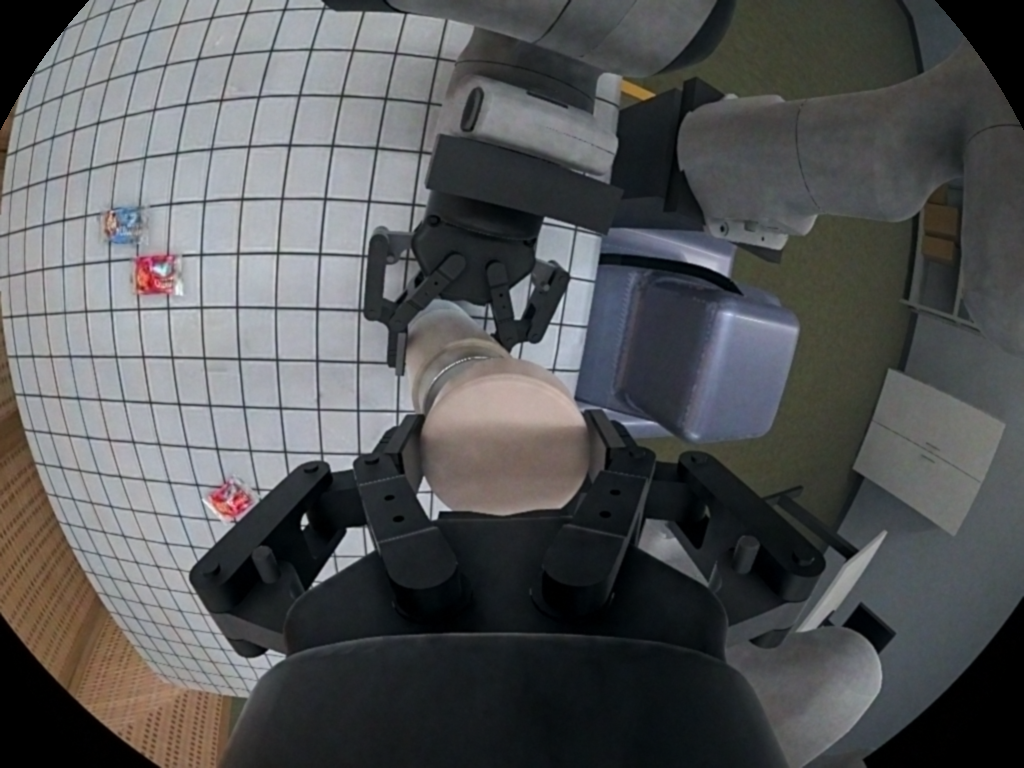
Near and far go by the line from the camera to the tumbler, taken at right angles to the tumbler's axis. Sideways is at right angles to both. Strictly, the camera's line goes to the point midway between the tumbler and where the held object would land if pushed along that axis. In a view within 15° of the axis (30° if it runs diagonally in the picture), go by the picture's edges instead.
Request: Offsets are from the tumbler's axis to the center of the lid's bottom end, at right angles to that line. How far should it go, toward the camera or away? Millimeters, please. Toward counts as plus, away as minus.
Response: -4 mm

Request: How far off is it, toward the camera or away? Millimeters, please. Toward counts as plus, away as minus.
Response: +4 mm

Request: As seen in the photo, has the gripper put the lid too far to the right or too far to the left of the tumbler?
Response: It has put it too far to the right.

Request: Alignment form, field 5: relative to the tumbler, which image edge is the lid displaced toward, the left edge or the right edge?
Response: Right edge

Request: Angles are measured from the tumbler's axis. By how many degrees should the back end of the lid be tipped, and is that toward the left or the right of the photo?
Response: 13°, toward the right.

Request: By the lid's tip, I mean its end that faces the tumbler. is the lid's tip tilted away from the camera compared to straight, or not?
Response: yes
